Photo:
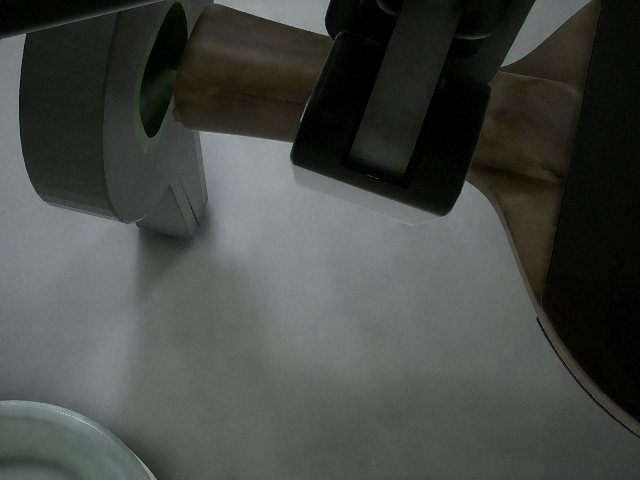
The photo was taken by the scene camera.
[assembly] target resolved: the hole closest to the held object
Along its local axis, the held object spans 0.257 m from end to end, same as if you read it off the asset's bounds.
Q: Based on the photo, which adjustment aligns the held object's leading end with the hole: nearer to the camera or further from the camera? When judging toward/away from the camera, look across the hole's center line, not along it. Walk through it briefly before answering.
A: Leading end at [194, 64], hole at [164, 70]
Gap along the axis ≈ 6.3 mm
Pushed straight in, it lands at [171, 59]
Its miss has a component of 4.8 px further from the camera
Scale that way ≈ 1.13 px/mm
Offset = 4.8 / 1.13 = 4.2 mm
Final answer: nearer
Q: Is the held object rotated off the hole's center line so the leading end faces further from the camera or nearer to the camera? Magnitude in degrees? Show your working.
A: If it were straight, the held object would be seen about 74° from end-on
It's seen about 72° from end-on
Its tail end leans 74 - 72 = 2° nearer to the camera, so its leading end points further from the camera
Final answer: 2 degrees further
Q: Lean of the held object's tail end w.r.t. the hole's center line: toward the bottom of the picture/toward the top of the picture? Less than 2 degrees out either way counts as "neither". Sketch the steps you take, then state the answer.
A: Leading end at [194, 64]
50 mm back along its center line: [376, 101]
If it were straight, that would be at [376, 104]
The difference has a component of 2.1 px toward the top of the picture
At about 3.89 px/mm, that's 2.1 / 3.89 = 0.5 mm
Its tail end leans asin(0.5 / 50) = 1° that way, so its leading end points toward the bottom of the picture
Final answer: neither
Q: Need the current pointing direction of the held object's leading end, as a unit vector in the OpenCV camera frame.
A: [-0.96, -0.22, 0.16]
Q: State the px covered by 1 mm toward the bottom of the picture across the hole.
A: 3.8
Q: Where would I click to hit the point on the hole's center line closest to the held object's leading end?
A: [187, 75]
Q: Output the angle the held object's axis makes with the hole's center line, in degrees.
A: 2
